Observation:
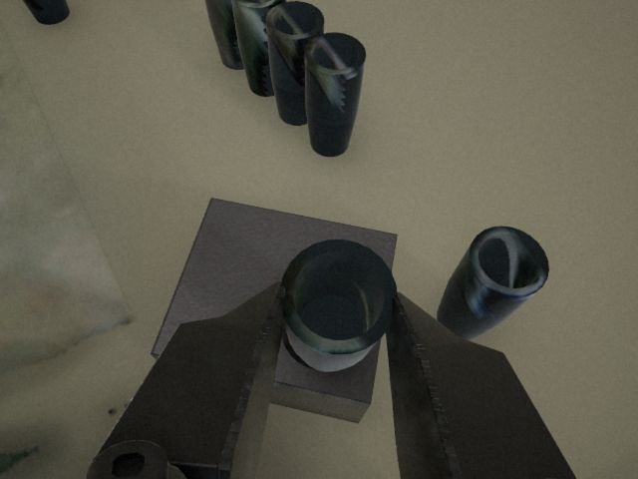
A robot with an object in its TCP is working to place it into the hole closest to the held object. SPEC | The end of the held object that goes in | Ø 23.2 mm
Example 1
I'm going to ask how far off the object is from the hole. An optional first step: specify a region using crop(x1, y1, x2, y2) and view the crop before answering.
crop(170, 189, 460, 479)
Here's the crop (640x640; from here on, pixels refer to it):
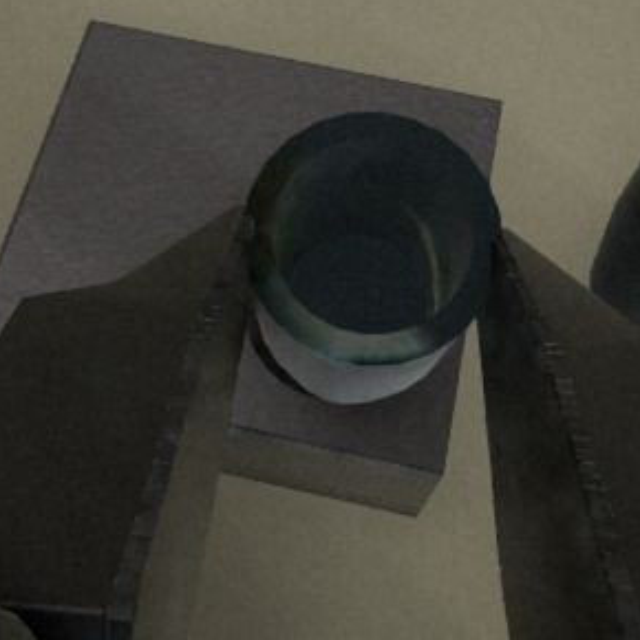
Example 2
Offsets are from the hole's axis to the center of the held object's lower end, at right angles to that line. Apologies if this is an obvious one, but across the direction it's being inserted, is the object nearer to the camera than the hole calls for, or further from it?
nearer
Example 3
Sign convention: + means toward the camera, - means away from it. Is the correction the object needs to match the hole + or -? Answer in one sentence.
The correction is -.
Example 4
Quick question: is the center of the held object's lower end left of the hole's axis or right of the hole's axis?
Right
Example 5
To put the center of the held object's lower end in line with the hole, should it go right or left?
Left
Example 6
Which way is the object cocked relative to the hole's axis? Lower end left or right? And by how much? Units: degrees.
1° left
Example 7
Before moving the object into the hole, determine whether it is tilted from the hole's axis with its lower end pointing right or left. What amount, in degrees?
1° left
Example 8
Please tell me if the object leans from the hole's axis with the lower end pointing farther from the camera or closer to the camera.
Farther
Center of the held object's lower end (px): (347, 333)
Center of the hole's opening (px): (335, 309)
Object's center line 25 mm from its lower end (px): (357, 294)
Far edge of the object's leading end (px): (355, 264)
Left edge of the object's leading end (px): (278, 324)
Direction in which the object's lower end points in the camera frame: [-0.03, 0.37, 0.93]
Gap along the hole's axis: 1.3 mm
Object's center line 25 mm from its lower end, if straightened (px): (356, 268)
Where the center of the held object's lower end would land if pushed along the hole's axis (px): (347, 335)
